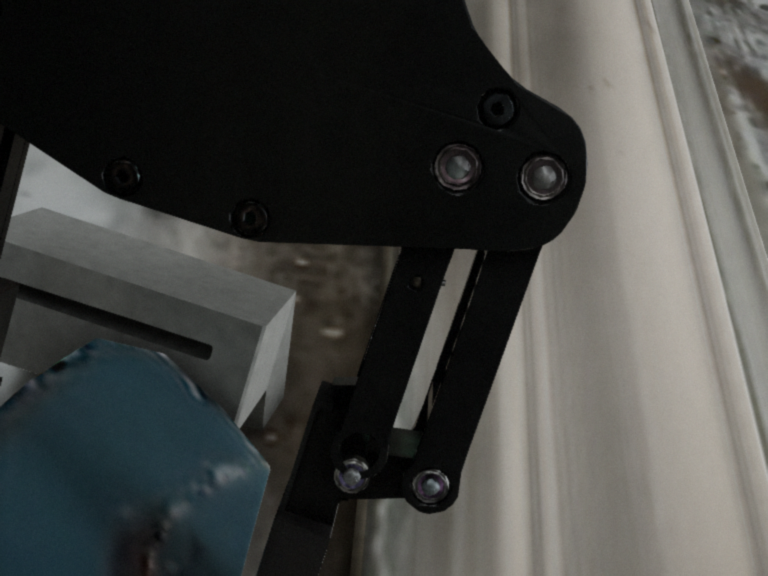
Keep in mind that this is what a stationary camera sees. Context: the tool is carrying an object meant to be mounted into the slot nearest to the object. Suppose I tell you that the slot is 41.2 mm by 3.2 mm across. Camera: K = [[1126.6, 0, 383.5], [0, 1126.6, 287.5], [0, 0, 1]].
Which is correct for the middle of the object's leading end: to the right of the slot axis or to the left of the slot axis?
right
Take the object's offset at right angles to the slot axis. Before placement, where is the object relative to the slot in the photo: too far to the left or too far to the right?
It's too far to the right.
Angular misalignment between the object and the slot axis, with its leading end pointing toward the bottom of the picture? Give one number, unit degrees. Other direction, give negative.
-1
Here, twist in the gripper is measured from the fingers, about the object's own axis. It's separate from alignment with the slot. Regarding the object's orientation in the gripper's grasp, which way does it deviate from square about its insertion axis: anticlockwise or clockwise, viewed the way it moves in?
Clockwise
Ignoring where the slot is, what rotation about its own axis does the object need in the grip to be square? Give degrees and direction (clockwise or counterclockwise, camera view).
29° counterclockwise
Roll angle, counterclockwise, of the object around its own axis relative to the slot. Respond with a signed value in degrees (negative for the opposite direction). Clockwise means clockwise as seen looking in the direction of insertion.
-29
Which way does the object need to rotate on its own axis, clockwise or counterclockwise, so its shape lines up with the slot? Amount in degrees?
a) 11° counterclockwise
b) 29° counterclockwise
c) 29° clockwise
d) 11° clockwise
b
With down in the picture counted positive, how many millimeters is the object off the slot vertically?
13.8 mm
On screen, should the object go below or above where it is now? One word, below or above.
above
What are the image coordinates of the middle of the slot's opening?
[107, 319]
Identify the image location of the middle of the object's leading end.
[203, 395]
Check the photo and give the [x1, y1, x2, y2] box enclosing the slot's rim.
[5, 283, 210, 356]
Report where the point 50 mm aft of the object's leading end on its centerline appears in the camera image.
[116, 498]
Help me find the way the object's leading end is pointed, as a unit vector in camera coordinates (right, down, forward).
[0.10, -0.21, 0.97]
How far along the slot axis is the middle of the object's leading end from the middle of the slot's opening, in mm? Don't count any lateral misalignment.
1.4 mm
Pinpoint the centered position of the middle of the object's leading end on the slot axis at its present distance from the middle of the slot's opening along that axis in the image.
[105, 321]
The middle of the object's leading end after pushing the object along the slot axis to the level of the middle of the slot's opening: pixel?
[205, 392]
